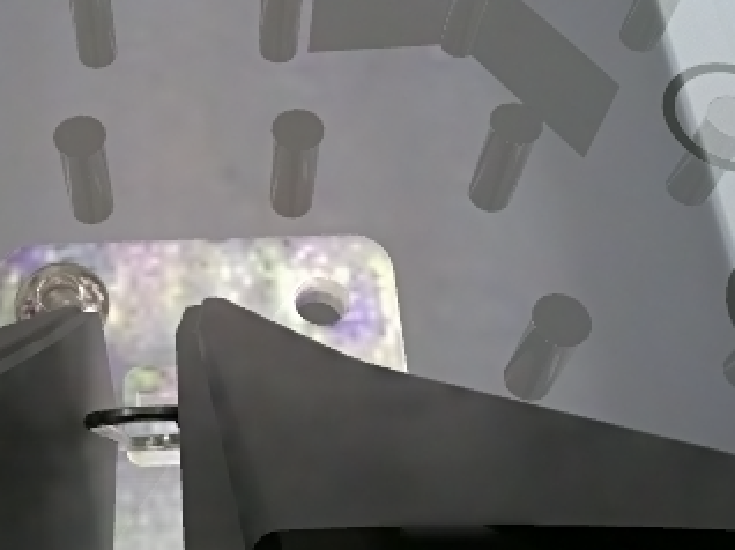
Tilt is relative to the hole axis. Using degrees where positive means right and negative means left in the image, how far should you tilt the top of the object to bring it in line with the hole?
3°
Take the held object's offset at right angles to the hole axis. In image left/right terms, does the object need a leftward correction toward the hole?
No
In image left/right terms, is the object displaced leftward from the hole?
Yes
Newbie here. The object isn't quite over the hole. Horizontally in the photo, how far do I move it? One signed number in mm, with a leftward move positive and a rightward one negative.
-2.5 mm
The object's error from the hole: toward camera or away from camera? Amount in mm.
Toward camera, 4.0 mm.
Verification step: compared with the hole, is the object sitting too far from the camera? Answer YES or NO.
NO
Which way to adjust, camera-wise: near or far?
Far.
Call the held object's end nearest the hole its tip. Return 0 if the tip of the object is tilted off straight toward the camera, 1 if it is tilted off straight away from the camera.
1
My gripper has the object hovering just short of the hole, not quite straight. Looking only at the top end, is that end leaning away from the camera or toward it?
Toward the camera.
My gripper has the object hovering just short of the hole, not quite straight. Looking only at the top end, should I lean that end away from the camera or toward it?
Away from the camera.
